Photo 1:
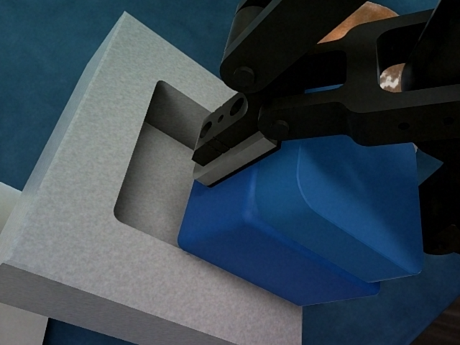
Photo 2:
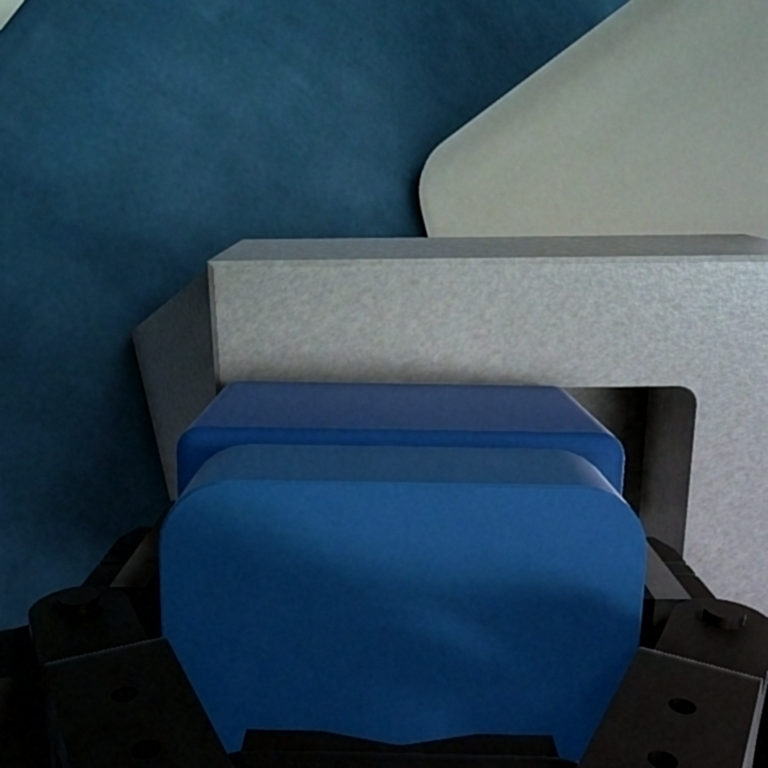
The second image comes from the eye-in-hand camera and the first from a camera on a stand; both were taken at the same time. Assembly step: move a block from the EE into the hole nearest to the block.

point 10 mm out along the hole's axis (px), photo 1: (225, 169)
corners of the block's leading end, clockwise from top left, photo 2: (220, 380), (571, 385), (551, 703), (226, 699)
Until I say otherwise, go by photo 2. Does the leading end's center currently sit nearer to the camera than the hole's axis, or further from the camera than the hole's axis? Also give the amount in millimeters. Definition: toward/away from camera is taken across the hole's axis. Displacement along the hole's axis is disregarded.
7 mm nearer
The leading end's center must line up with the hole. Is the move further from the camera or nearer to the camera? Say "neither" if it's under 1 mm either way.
further
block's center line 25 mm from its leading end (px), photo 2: (395, 606)
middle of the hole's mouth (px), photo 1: (210, 179)
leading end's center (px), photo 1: (257, 206)
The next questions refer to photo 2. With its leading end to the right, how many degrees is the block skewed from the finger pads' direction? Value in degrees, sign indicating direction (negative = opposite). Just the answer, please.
-1
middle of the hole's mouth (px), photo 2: (511, 553)
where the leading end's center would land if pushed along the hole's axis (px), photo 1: (252, 209)
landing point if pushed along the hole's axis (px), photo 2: (392, 540)
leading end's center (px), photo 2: (392, 548)
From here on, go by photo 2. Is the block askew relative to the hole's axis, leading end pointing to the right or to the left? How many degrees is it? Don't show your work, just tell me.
1° left
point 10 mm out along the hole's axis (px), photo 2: (519, 577)
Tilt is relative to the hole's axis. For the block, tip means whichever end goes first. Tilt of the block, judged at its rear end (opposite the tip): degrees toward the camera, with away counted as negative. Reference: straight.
4°
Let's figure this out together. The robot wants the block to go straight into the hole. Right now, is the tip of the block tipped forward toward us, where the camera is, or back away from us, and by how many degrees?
Back away from us, 4 degrees.
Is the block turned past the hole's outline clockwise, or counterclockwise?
clockwise
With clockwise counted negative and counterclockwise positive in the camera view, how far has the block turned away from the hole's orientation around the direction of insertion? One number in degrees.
-2°
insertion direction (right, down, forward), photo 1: [-0.63, 0.39, 0.67]
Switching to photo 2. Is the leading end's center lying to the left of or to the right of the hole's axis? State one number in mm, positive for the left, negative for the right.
23
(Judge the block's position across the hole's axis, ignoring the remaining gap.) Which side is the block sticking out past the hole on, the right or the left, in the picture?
left
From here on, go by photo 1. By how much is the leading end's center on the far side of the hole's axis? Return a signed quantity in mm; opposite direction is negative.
13
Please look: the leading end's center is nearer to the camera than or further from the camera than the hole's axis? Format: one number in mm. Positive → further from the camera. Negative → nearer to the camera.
13
